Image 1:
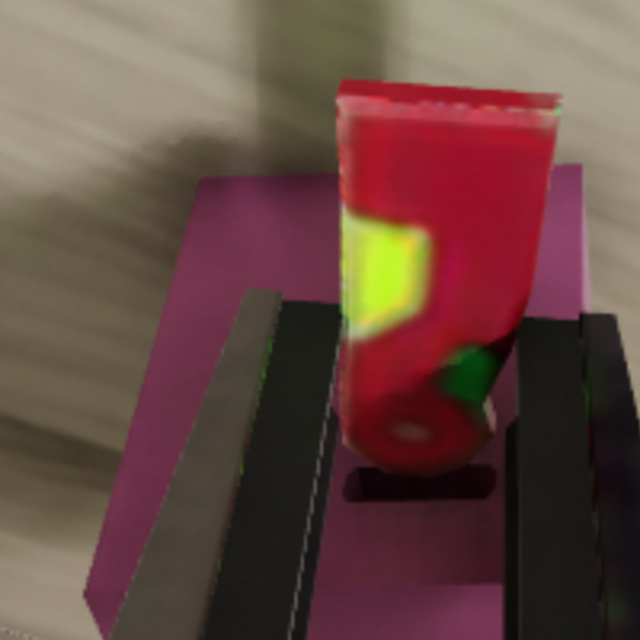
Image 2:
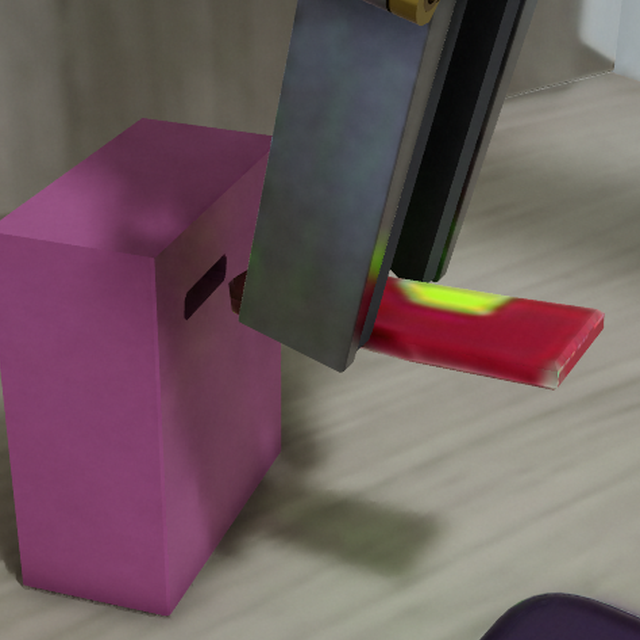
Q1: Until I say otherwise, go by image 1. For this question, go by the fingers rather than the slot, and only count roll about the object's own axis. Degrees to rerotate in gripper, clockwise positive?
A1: +2°
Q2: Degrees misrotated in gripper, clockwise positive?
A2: -2°
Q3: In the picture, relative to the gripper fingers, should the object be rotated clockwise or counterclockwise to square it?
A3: It should be rotated clockwise.
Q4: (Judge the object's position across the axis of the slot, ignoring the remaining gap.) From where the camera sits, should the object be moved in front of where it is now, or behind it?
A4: behind
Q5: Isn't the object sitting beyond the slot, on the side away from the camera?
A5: No
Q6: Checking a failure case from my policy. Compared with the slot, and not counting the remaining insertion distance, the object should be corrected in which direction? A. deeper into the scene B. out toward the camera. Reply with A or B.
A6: A
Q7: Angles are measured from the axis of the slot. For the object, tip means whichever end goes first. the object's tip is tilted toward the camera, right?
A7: no
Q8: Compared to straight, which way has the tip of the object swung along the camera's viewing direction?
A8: Away from the camera
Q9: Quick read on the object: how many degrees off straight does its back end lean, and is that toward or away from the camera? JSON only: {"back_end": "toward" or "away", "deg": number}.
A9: {"back_end": "toward", "deg": 6}
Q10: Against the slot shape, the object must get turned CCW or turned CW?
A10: CW
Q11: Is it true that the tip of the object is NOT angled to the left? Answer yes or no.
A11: no
